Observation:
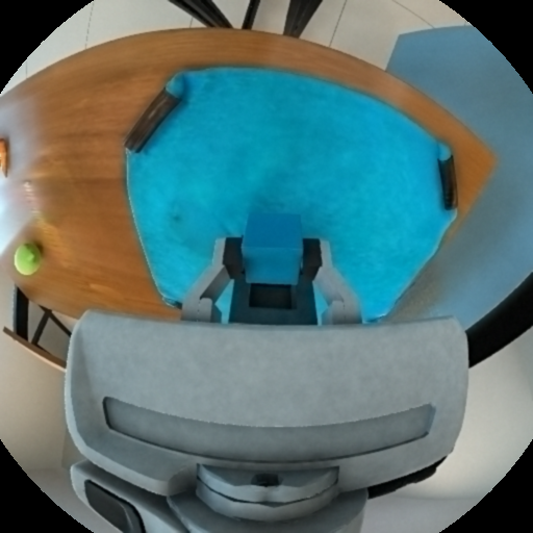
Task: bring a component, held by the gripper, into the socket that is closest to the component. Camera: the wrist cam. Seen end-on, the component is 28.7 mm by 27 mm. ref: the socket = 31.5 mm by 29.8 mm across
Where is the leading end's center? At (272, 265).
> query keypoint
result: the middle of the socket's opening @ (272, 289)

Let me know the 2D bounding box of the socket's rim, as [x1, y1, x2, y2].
[247, 271, 297, 309]
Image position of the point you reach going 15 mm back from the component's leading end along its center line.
(273, 248)
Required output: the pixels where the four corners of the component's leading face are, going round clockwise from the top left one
(251, 248), (296, 249), (297, 285), (246, 283)
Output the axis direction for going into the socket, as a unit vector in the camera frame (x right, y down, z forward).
[-0.08, 0.67, 0.73]
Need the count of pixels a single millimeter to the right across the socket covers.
1.5
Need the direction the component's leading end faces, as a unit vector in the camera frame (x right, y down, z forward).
[0.01, 0.63, 0.78]
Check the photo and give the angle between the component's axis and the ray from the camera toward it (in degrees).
39.0
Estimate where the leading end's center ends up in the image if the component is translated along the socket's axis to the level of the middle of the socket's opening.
(269, 288)
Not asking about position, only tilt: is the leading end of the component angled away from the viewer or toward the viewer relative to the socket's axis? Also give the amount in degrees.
4.4 degrees away
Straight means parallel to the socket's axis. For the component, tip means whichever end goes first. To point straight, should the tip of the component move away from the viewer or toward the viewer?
toward
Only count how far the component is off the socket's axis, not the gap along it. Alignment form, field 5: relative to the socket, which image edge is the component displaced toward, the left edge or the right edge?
Left edge
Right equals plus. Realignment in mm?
2.4 mm
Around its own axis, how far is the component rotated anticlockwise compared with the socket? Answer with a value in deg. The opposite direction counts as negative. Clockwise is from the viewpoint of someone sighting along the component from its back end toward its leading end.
-1.9
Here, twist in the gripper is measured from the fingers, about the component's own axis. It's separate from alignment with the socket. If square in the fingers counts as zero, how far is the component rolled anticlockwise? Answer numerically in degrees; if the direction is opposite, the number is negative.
-1.9
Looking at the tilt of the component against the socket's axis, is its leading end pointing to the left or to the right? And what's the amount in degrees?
4.4 degrees right
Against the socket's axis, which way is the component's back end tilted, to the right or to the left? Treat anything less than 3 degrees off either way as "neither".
Left
